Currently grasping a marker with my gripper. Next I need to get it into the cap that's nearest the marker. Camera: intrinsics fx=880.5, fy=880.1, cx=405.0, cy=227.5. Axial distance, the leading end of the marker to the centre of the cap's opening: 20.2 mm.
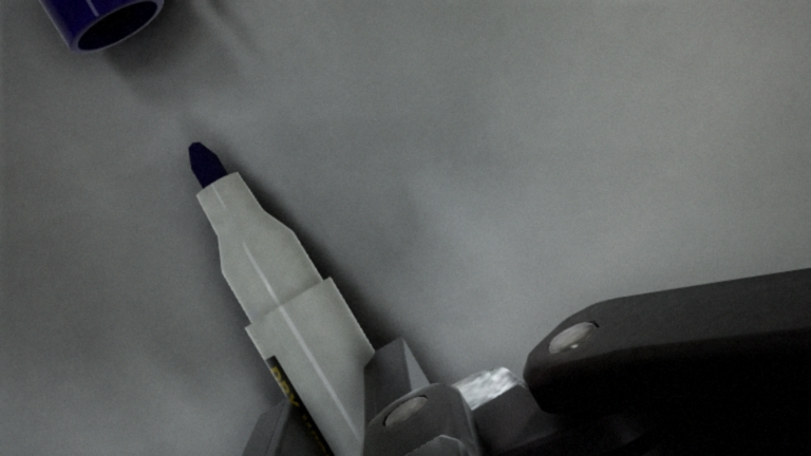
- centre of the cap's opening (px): [118, 26]
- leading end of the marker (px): [192, 142]
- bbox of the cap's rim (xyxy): [77, 1, 157, 50]
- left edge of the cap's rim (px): [78, 47]
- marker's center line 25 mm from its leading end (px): [276, 282]
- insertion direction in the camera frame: [-0.53, -0.85, -0.05]
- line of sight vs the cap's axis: 73°
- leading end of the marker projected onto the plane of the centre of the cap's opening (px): [121, 29]
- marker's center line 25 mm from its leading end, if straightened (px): [279, 280]
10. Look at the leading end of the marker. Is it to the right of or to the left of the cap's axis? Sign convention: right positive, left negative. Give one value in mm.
+0.1
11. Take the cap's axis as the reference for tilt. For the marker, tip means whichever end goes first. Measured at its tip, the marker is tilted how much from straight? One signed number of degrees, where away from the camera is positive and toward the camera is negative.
+3°
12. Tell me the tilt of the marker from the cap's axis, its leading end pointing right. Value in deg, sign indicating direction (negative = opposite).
+1
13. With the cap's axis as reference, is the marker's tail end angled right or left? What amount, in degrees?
1° left
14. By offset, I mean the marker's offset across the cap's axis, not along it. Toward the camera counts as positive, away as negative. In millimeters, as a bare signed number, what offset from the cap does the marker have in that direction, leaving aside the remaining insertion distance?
-2.1
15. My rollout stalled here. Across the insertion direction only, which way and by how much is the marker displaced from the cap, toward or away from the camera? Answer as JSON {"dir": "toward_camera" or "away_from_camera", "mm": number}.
{"dir": "away_from_camera", "mm": 2.1}
